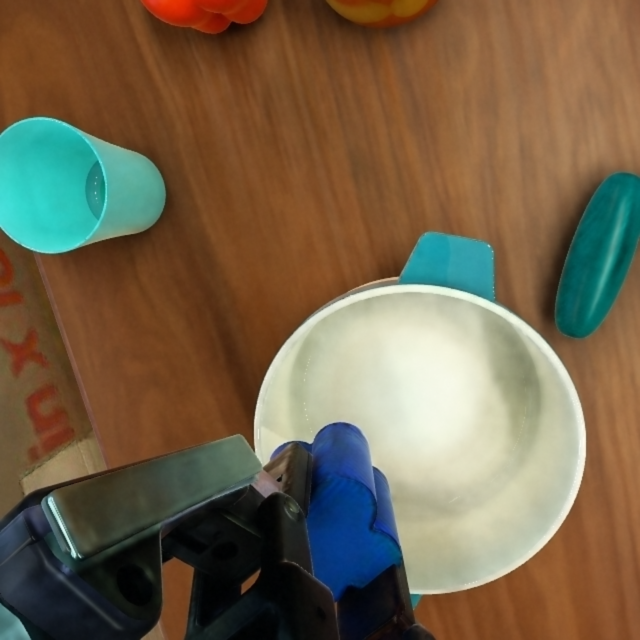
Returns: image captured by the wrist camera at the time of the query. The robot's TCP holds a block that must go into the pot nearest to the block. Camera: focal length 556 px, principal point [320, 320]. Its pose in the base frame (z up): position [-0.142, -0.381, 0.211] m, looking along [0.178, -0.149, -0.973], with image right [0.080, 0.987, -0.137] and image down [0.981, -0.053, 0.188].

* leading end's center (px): [329, 477]
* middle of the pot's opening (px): [412, 448]
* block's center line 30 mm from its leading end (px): [327, 525]
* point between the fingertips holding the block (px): [324, 510]
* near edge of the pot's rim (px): [431, 291]
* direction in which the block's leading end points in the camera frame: [0.03, -0.21, 0.98]
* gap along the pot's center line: 18.6 mm
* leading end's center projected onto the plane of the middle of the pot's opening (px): [334, 455]

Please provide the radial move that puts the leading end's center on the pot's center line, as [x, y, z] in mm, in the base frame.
[-2.3, 29.8, 0.0]

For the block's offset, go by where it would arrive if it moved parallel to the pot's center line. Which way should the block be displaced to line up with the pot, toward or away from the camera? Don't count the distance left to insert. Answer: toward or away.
toward

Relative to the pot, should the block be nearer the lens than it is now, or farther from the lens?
Nearer

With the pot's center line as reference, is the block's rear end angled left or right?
right

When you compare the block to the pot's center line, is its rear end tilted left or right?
right

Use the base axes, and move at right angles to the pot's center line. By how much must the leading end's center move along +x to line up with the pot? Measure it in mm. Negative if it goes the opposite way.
-2.3

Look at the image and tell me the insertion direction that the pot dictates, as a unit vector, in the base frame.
[0.00, 0.00, -1.00]

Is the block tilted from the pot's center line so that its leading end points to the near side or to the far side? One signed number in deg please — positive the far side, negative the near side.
-1

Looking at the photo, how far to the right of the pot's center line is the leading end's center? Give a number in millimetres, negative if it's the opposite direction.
-29.0

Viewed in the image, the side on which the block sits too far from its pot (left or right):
Left
